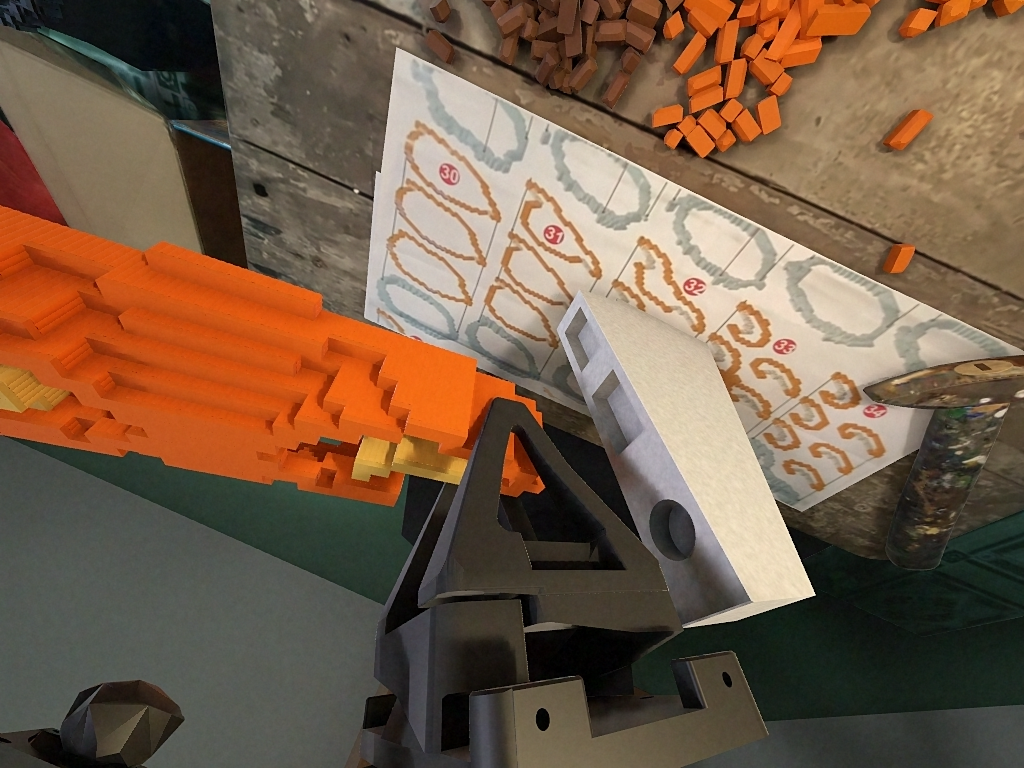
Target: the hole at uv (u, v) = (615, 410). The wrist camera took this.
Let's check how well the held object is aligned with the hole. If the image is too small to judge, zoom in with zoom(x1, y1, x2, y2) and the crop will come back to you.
zoom(250, 148, 870, 768)
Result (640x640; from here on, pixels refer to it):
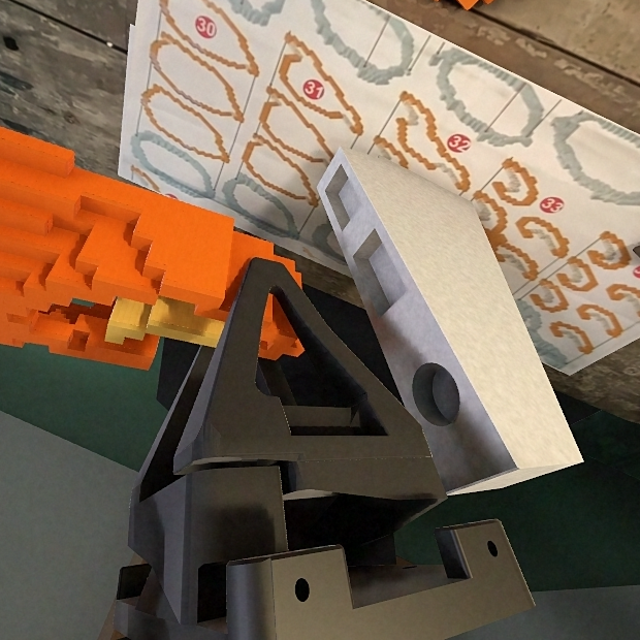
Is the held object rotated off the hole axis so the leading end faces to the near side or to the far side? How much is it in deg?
near side, 4°
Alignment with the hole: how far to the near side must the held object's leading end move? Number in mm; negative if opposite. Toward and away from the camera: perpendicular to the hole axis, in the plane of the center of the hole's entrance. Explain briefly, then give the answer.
Leading end at (300, 312), hole at (376, 271)
Gap along the axis ≈ 40.4 mm
Pushed straight in, it lands at (372, 319)
Its miss has a component of 0.8 px to the near side
Scale that way ≈ 1.33 px/mm
Offset = 0.8 / 1.33 = 0.6 mm
Answer: -0.6
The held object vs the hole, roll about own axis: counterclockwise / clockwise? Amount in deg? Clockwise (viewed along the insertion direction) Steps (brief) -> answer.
Across its leading end, its midline runs from (298, 277) to (301, 353)
Matched to the hole, that would run from (297, 279) to (303, 351)
So it's rolled about 4° clockwise
Answer: clockwise, 4°
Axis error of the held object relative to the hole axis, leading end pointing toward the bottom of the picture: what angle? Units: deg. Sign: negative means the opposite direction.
8
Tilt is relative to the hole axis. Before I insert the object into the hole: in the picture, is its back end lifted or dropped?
Lifted
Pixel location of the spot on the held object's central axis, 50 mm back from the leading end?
(191, 284)
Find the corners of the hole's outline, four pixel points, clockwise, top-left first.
(374, 227), (407, 290), (379, 318), (352, 256)
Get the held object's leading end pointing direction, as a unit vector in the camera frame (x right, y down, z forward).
[0.92, 0.29, 0.28]
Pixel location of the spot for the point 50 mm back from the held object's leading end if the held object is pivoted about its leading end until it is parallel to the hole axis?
(188, 301)
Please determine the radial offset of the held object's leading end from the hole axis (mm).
23.8 mm
